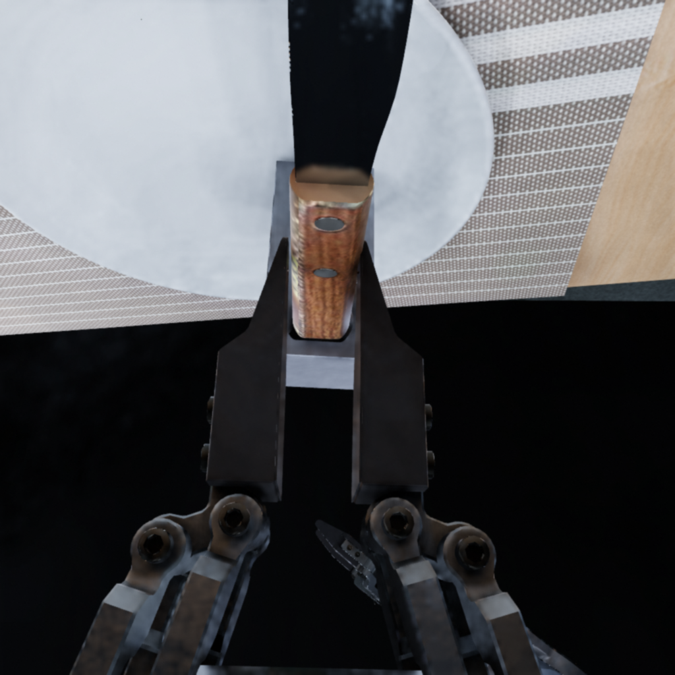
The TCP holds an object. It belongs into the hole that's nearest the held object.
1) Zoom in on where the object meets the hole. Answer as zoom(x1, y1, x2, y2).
zoom(190, 140, 420, 370)
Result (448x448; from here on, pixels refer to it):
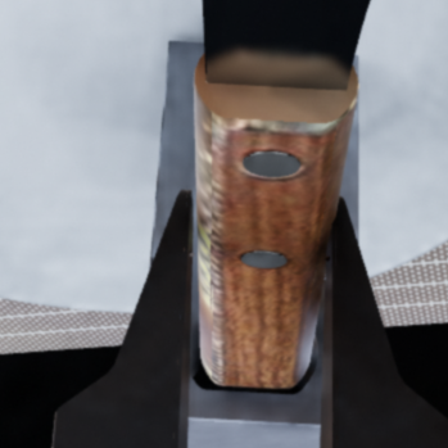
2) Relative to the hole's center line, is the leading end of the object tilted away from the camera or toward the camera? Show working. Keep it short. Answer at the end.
Leading end at (255, 357)
50 mm back along its center line: (263, 257)
If it were straight, that would be at (275, 206)
The difference has a component of 50.1 px toward the camera
At about 6.3 px/mm, that's 50.1 / 6.3 = 8.0 mm
Its back end leans asin(8.0 / 50) = 9° that way, so its leading end points away from the camera
Final answer: Away
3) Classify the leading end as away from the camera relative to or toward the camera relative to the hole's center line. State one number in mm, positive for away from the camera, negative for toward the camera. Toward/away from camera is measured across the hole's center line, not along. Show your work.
Leading end at (255, 357), hole at (250, 348)
Gap along the axis ≈ 2.1 mm
Pushed straight in, it lands at (254, 361)
Its miss has a component of 12.9 px toward the camera
Scale that way ≈ 4.98 px/mm
Offset = 12.9 / 4.98 = 2.6 mm
Final answer: -2.6
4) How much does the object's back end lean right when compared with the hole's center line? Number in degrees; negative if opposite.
-1
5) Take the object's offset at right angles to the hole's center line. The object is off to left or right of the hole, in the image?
Right
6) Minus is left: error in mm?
1.0 mm
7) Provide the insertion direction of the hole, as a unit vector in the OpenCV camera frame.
[-0.08, 0.39, 0.92]
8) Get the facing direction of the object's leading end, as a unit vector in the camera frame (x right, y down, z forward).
[-0.05, 0.24, 0.97]
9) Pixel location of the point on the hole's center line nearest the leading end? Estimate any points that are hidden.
(251, 343)
